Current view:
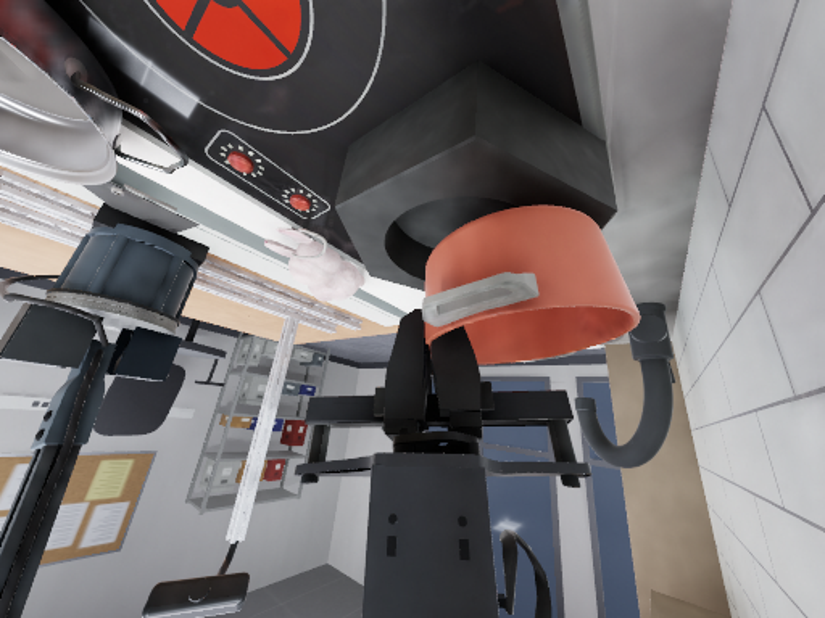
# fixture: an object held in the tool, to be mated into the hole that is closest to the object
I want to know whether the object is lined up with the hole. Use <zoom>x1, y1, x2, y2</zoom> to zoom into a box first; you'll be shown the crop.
<zoom>240, 20, 710, 490</zoom>
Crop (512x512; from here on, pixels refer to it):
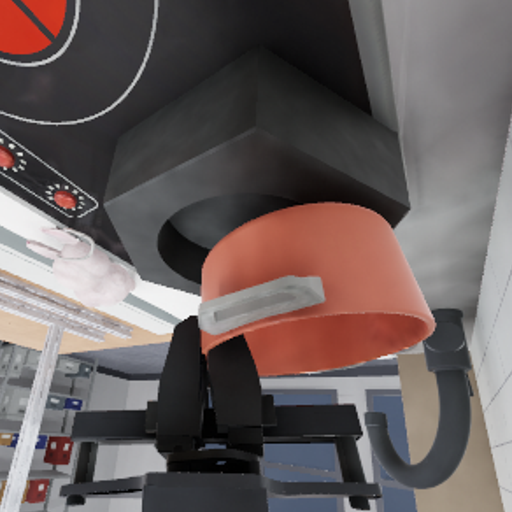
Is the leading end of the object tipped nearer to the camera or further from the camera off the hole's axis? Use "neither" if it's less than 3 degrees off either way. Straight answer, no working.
neither
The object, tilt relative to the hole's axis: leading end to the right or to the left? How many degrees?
9 degrees left
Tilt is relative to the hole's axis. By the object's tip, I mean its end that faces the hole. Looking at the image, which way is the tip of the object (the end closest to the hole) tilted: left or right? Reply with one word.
left
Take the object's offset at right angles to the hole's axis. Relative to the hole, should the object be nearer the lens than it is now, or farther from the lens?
Farther
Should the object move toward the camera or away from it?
away
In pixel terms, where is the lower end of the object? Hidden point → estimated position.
[288, 260]
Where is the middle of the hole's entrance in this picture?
[241, 254]
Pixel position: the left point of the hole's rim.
[160, 256]
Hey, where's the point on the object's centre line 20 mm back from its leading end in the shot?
[297, 300]
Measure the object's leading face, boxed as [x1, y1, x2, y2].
[205, 199, 385, 297]
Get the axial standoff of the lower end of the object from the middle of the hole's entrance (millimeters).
6.8
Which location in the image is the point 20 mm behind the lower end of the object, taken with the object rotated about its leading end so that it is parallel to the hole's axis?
[289, 301]
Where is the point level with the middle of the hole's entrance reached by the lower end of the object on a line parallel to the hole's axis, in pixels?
[288, 247]
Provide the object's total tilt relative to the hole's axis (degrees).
9
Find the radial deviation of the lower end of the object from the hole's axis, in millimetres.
22.0
